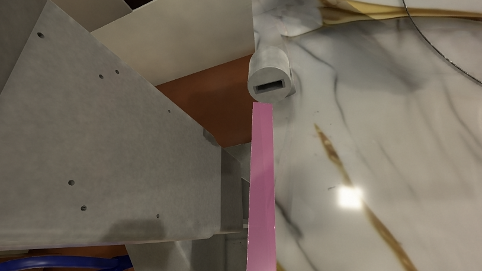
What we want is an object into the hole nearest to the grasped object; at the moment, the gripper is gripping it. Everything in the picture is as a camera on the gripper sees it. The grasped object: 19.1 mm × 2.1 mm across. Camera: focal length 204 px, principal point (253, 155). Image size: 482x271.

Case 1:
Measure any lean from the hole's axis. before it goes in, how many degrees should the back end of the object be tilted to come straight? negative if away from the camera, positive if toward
+5.4°
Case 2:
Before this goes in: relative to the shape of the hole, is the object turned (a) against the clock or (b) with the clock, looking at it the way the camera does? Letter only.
b
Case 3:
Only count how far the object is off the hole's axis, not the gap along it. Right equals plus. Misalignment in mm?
-6 mm
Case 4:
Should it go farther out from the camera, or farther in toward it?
Farther in toward the camera, 15 mm.
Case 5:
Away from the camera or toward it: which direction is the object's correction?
Toward the camera.
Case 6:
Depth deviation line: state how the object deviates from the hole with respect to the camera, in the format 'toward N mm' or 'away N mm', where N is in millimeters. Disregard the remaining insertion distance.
away 15 mm
